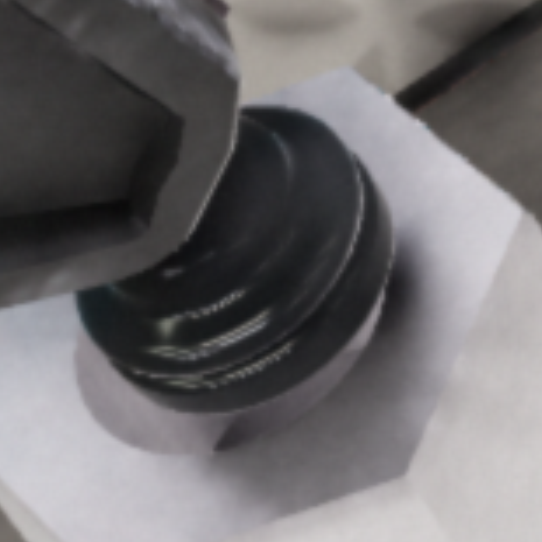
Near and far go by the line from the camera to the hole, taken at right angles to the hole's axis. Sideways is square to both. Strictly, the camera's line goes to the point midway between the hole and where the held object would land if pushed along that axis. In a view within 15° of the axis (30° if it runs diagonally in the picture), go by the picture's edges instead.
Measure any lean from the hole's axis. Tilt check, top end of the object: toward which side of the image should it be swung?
Right
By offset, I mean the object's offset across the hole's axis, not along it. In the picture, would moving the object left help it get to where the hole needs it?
Yes
